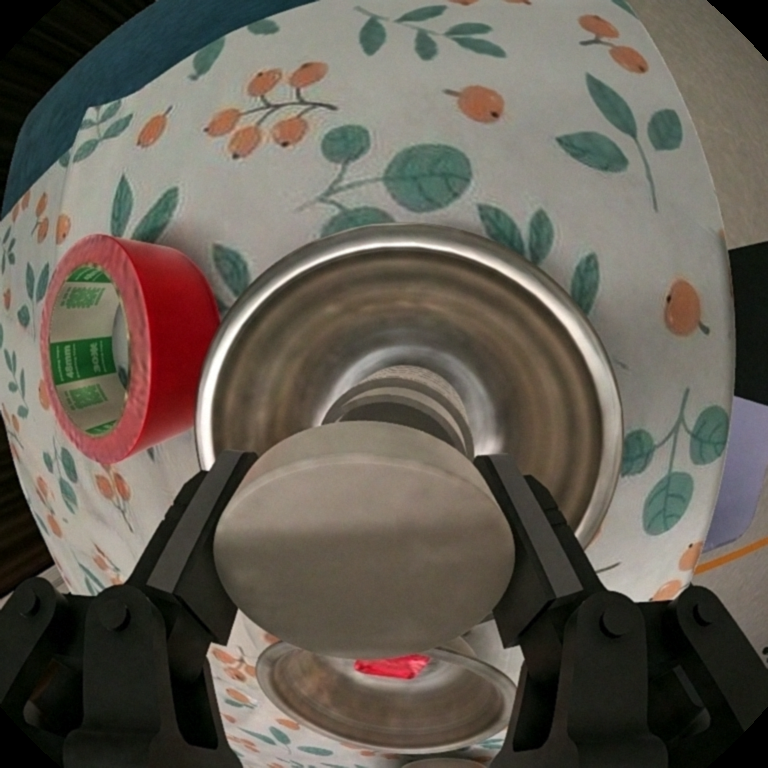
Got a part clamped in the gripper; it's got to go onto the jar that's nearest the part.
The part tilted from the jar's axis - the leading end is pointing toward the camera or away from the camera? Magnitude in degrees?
Toward, 3°
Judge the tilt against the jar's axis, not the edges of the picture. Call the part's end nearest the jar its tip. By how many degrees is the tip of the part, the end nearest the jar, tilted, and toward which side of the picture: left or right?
13° to the left
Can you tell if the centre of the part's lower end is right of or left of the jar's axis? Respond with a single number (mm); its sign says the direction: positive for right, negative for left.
0.8
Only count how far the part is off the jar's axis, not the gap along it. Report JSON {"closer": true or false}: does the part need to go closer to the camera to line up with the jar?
{"closer": true}
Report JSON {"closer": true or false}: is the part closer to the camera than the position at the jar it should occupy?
{"closer": false}
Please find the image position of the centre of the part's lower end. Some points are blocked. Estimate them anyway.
[364, 542]
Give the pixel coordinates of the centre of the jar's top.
[387, 473]
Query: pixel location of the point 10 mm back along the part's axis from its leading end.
[363, 580]
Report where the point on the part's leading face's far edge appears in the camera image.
[333, 615]
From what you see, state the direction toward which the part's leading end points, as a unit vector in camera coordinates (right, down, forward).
[-0.03, -0.27, 0.96]
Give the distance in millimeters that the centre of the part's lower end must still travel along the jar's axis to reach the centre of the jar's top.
29.4 mm
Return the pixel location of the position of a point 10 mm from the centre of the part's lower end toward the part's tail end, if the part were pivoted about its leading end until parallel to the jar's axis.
[351, 575]
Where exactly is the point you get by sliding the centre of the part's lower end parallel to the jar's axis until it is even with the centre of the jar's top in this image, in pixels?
[388, 480]
